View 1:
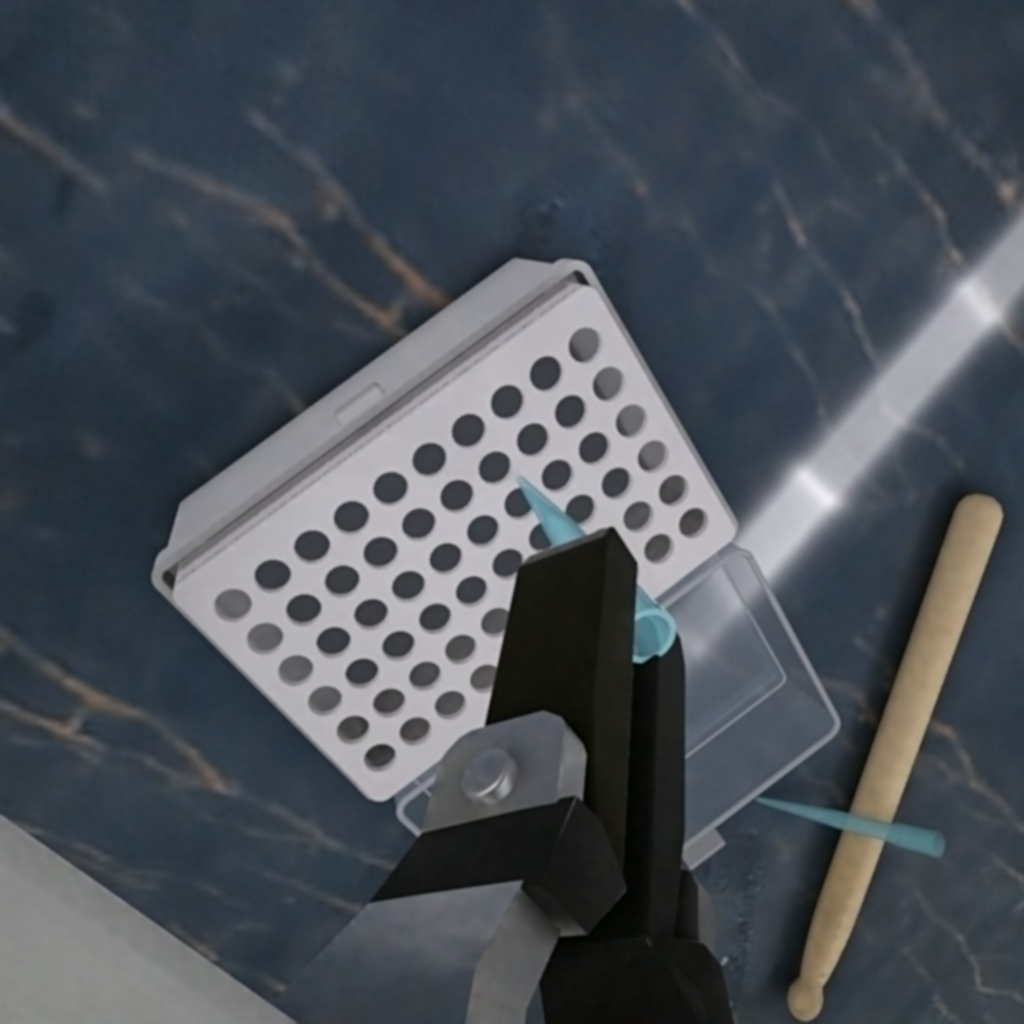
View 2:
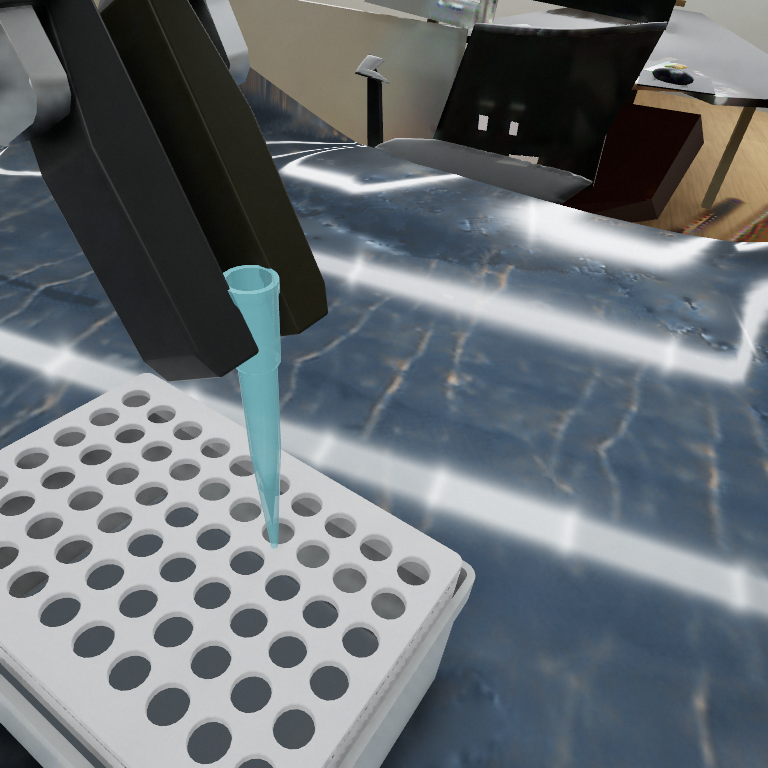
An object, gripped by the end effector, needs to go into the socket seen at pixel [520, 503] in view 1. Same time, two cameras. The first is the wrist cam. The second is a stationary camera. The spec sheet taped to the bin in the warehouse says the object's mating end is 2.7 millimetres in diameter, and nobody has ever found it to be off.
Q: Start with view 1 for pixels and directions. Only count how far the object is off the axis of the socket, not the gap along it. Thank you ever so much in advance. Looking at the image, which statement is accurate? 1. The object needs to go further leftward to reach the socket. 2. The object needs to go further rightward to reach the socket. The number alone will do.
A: 2
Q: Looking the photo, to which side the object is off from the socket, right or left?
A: Left
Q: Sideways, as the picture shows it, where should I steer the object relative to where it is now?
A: Further right
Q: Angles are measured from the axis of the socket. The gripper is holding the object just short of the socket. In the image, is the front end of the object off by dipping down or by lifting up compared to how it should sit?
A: up
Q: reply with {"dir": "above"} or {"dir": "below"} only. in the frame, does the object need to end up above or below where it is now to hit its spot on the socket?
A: {"dir": "below"}
